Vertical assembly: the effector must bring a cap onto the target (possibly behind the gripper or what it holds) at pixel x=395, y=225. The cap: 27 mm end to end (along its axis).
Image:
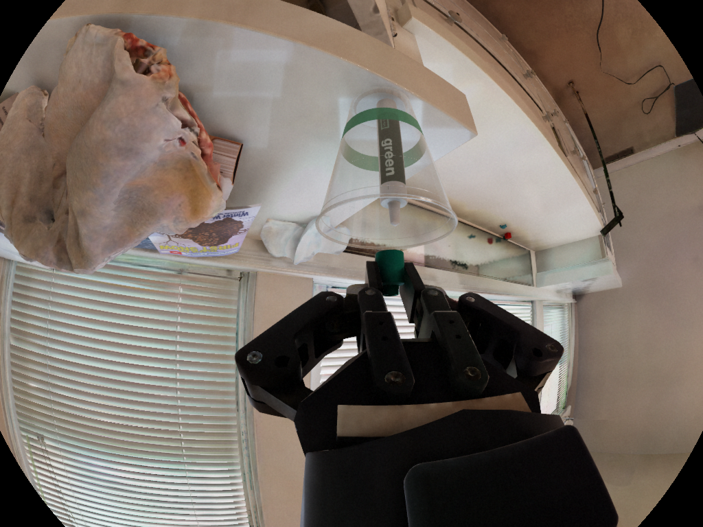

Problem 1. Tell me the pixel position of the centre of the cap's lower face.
[389, 253]
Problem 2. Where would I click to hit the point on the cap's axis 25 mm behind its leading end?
[389, 291]
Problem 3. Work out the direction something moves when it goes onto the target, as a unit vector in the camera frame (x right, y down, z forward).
[0.01, -0.97, 0.23]
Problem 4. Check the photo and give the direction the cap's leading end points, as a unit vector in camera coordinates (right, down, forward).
[0.02, -0.97, 0.25]
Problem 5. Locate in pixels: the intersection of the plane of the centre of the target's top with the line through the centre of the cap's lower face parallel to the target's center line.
[388, 229]
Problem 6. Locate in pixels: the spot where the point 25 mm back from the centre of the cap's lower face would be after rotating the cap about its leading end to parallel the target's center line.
[389, 292]
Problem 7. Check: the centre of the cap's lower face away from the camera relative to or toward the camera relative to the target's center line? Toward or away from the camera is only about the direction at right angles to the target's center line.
away
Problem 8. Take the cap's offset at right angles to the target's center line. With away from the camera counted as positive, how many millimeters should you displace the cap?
-6.5 mm
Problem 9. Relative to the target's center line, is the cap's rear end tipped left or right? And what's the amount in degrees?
0 degrees
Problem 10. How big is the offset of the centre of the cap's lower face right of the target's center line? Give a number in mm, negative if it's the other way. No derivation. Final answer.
-4.2
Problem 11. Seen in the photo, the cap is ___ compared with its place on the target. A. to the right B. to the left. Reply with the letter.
B
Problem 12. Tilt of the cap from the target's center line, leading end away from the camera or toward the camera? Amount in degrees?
away, 1 degree
